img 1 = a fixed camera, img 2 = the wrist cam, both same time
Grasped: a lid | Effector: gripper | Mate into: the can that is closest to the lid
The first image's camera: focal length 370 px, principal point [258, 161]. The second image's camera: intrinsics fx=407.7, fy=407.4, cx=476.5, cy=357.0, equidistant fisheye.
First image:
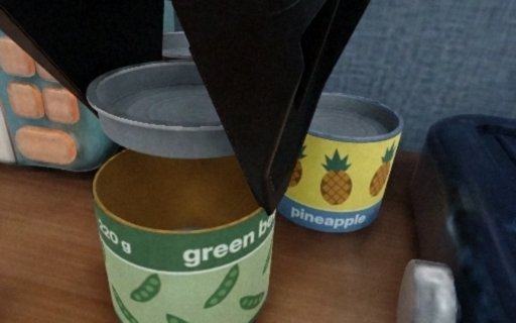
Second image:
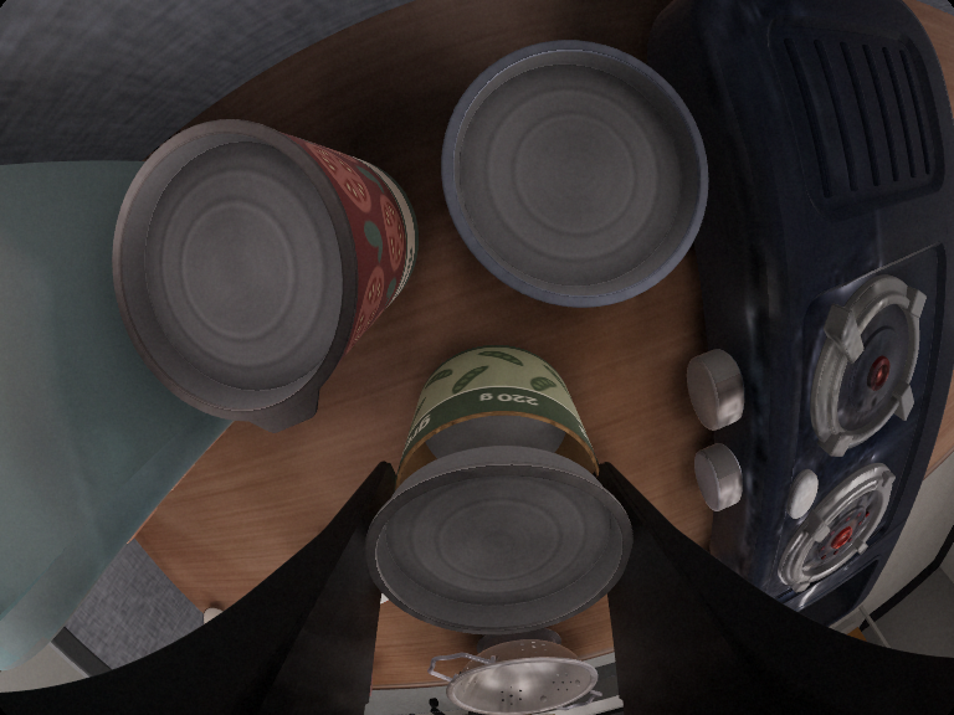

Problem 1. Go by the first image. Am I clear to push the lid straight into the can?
Not yet. Move the lid 2 mm left and 5 mm closer to the camera. Then guide it straight in.
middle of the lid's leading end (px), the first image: [194, 116]
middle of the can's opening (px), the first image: [188, 174]
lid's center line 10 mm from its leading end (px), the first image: [194, 88]
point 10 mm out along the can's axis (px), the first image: [188, 149]
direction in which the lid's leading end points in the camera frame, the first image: [-0.06, 0.87, 0.49]
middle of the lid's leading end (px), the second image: [498, 538]
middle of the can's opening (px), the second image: [499, 502]
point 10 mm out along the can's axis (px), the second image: [501, 525]
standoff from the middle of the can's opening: 20 mm
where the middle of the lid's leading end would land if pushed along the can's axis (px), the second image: [495, 489]
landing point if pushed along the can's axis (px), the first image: [195, 167]

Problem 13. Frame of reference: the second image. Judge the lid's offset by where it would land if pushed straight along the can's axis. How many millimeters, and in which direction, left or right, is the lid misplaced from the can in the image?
1 mm, left

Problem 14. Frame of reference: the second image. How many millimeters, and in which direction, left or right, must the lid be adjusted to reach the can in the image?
1 mm, right
